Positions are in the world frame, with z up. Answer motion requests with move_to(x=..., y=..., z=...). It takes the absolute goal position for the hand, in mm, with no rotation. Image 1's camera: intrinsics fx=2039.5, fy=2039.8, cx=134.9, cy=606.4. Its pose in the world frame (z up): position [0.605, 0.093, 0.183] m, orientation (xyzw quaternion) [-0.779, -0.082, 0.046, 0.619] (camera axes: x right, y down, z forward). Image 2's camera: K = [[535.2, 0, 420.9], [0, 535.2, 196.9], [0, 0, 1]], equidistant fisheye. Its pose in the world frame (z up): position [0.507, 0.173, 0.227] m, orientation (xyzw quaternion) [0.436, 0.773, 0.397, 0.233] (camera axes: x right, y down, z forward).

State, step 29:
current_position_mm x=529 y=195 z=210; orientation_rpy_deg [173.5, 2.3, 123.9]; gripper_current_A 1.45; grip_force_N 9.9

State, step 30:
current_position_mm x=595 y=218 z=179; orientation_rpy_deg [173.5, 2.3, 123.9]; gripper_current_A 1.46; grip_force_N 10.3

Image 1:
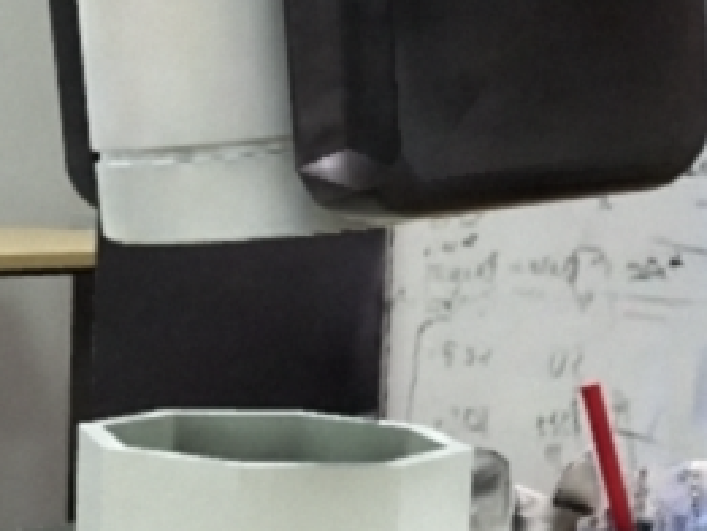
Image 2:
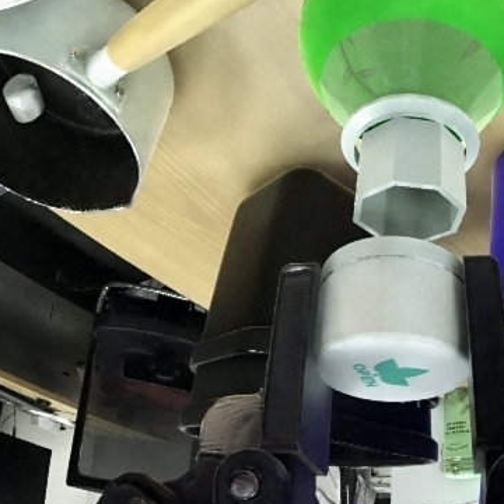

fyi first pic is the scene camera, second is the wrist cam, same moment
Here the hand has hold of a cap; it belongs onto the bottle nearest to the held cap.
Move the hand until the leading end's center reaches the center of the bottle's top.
move_to(x=591, y=218, z=165)
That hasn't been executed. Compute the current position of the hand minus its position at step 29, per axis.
x=66 y=23 z=-31
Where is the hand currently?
x=595 y=218 z=179
